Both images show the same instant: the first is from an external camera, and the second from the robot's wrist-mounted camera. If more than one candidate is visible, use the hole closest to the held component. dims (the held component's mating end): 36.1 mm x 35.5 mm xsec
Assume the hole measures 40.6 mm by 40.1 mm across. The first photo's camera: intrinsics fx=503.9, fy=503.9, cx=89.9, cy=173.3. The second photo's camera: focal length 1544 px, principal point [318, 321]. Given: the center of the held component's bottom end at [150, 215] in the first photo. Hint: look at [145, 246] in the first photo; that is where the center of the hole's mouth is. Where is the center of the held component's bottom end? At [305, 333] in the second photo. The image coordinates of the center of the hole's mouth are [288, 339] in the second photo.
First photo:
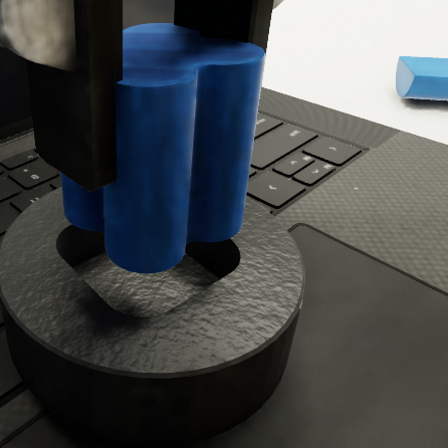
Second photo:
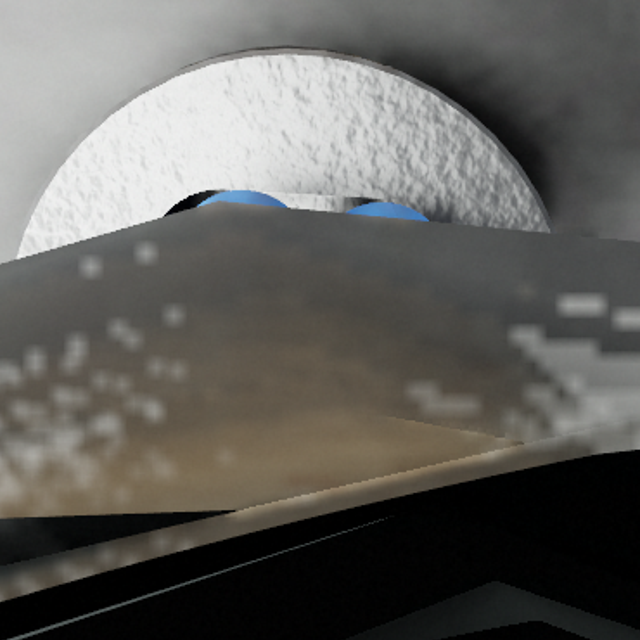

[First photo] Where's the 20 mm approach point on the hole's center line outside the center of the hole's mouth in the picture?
[146, 183]
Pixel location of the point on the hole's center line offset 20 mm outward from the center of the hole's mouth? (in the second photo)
[289, 372]
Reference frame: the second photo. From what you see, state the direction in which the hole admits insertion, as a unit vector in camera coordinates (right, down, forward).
[-0.02, -0.19, 0.98]
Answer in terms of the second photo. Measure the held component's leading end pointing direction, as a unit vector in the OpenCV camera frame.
[-0.01, -0.21, 0.98]
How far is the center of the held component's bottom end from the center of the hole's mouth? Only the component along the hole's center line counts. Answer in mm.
13 mm
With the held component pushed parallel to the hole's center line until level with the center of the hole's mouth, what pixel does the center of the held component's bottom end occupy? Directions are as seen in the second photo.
[304, 313]
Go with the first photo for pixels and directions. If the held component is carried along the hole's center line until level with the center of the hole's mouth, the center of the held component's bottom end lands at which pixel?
[149, 257]
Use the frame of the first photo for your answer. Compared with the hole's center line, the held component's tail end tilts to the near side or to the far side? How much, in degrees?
1° to the far side
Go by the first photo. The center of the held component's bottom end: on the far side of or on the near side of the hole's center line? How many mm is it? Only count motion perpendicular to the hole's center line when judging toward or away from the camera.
4 mm to the near side
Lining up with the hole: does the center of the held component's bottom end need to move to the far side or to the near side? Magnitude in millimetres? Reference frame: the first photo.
4 mm to the far side
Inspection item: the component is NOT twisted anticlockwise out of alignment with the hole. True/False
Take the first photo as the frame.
True
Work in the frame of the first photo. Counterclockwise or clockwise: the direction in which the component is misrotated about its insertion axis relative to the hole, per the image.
clockwise
